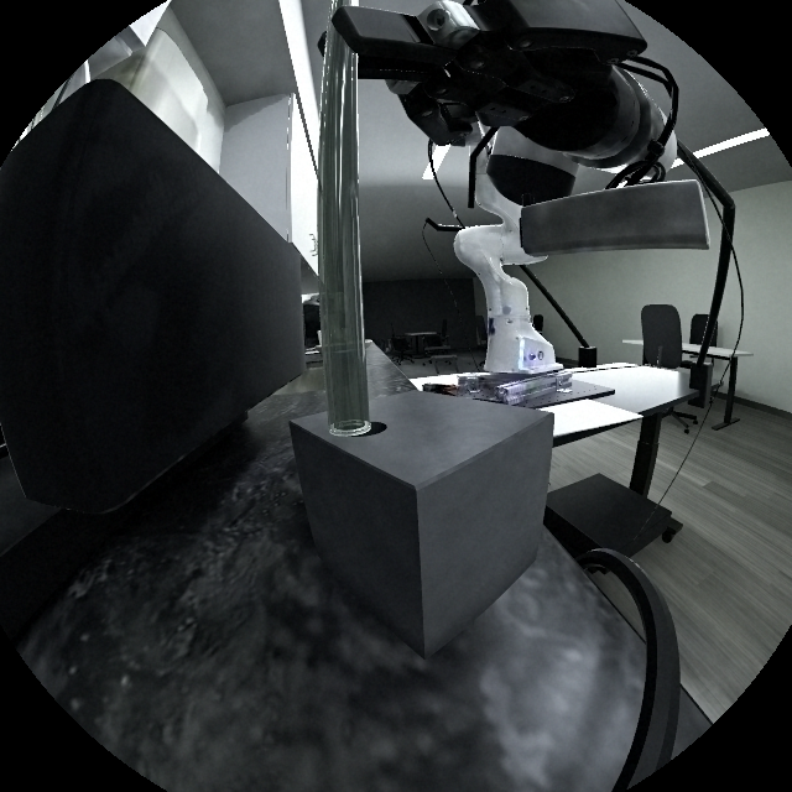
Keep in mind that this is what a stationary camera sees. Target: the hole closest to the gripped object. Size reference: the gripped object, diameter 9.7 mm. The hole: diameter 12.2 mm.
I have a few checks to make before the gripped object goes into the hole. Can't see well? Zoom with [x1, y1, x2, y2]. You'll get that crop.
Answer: [200, 260, 470, 530]
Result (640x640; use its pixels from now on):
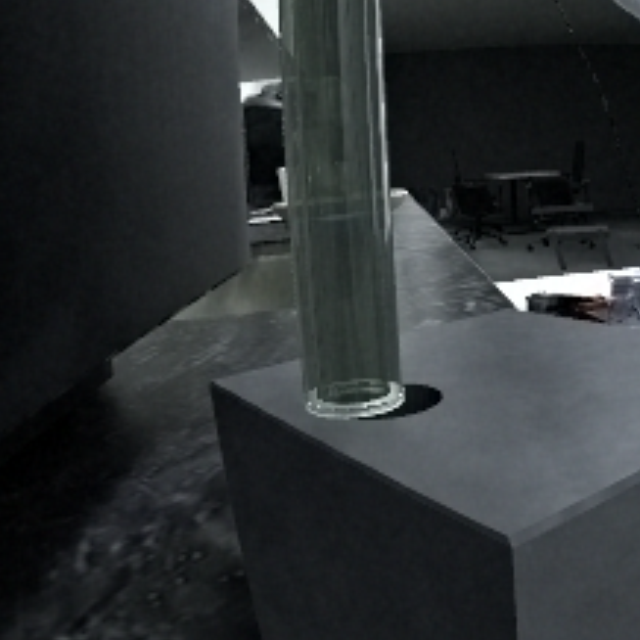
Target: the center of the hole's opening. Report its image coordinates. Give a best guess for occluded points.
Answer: (386, 400)
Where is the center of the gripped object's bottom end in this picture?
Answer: (354, 401)
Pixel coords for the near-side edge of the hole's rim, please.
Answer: (389, 418)
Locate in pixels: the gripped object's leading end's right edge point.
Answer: (404, 397)
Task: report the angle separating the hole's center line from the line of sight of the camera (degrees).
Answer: 72
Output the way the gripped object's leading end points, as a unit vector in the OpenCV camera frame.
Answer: [0.05, 0.98, 0.20]
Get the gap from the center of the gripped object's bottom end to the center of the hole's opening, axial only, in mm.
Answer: 2.6
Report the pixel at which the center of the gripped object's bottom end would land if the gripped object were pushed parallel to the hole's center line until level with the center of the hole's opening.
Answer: (357, 426)
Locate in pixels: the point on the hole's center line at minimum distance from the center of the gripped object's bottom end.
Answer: (384, 377)
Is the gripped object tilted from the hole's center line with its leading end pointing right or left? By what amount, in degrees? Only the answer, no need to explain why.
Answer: 2° left
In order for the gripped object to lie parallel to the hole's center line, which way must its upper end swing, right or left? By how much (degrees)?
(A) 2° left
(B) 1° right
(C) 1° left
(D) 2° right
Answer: A
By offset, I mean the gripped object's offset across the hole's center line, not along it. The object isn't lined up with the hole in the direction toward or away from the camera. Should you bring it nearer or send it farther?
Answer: Farther
